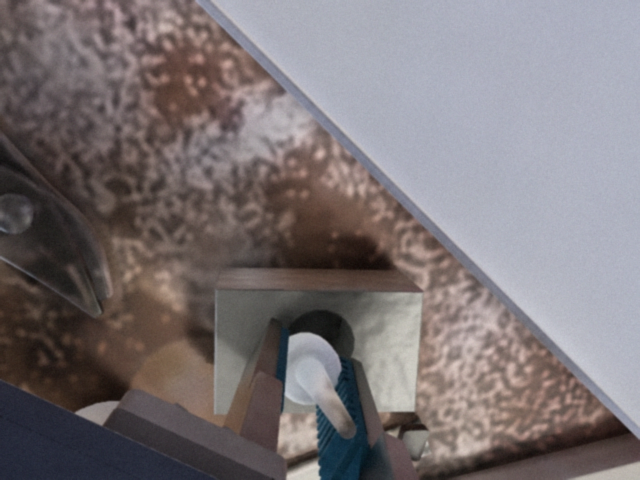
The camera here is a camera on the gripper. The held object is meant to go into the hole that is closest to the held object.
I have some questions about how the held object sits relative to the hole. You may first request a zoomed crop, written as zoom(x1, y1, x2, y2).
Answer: zoom(170, 220, 430, 480)
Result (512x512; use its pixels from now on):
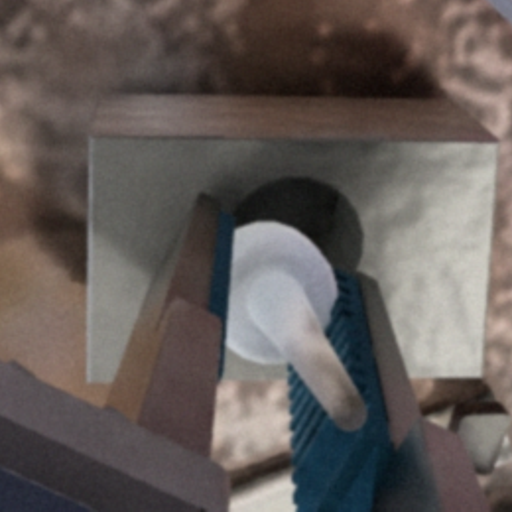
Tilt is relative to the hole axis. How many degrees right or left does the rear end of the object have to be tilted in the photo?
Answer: 5° left.
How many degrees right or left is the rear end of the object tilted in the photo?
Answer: 5° right.
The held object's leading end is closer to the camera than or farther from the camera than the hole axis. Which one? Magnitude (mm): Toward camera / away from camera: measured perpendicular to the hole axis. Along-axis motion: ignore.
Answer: 3.9 mm farther
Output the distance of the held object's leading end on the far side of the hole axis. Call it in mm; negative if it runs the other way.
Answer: 3.9
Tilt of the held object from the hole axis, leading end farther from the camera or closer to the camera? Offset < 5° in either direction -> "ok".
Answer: farther
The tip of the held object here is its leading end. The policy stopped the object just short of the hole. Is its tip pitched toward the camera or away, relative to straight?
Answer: Its tip is pitched away from the camera.
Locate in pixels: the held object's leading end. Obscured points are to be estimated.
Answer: (263, 282)
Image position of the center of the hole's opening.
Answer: (294, 244)
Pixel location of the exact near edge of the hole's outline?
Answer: (278, 178)
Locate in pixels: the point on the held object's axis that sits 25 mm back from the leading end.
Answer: (284, 314)
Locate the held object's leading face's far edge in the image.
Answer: (279, 342)
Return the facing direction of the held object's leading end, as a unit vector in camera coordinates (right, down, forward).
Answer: [-0.14, 0.06, 0.99]
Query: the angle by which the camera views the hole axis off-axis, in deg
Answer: 21
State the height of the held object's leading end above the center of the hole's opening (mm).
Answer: 2.3
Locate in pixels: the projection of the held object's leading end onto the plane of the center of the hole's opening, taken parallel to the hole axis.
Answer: (262, 277)
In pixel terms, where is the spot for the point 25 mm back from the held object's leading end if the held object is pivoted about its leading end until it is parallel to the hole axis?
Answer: (277, 354)
